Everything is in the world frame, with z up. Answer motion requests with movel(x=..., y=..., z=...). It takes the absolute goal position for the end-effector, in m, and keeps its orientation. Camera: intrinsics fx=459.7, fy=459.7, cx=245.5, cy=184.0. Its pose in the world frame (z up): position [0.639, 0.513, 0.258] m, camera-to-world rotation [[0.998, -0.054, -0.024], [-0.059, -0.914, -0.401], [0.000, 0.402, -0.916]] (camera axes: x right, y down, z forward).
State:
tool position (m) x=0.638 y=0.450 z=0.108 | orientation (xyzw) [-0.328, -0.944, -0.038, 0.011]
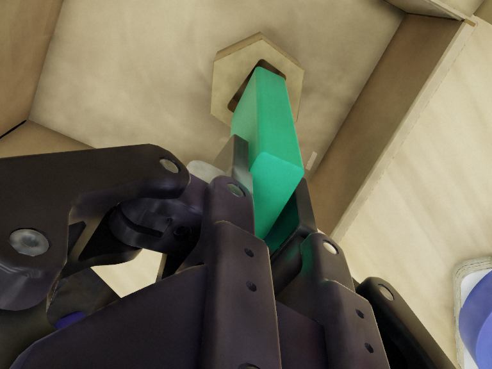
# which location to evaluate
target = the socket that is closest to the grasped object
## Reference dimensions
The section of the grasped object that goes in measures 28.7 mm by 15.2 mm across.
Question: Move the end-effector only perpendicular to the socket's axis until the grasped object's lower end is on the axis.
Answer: movel(x=0.637, y=0.452, z=0.108)

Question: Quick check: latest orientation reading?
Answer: [-0.328, -0.944, -0.038, 0.011]
